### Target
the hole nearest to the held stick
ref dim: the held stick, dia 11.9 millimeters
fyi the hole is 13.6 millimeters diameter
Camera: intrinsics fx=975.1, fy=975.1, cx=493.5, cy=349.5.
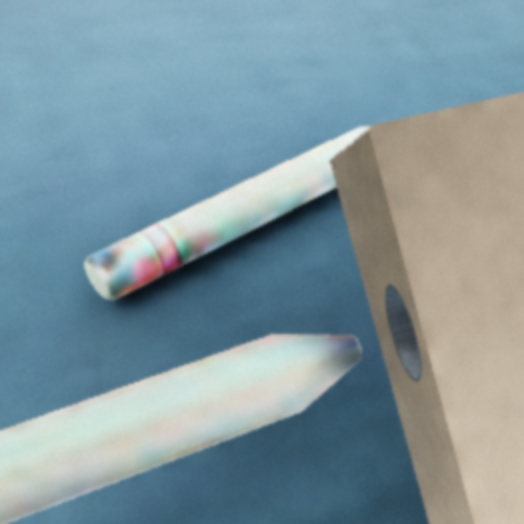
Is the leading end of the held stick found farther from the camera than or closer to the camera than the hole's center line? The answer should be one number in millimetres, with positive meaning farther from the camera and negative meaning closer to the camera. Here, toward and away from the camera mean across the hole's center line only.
2.5
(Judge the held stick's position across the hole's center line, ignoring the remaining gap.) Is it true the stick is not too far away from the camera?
No
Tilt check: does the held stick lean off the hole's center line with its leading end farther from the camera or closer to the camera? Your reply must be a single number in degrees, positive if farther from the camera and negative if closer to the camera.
-2
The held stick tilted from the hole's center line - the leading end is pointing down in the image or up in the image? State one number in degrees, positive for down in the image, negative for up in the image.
-4
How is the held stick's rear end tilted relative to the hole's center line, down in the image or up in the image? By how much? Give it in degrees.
4° down
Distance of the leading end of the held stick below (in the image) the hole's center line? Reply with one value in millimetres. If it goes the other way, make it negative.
0.1
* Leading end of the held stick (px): x=359, y=346
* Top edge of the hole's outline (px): x=389, y=289
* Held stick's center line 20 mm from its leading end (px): x=228, y=394
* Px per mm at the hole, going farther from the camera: 1.6
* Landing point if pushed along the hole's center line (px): x=399, y=334
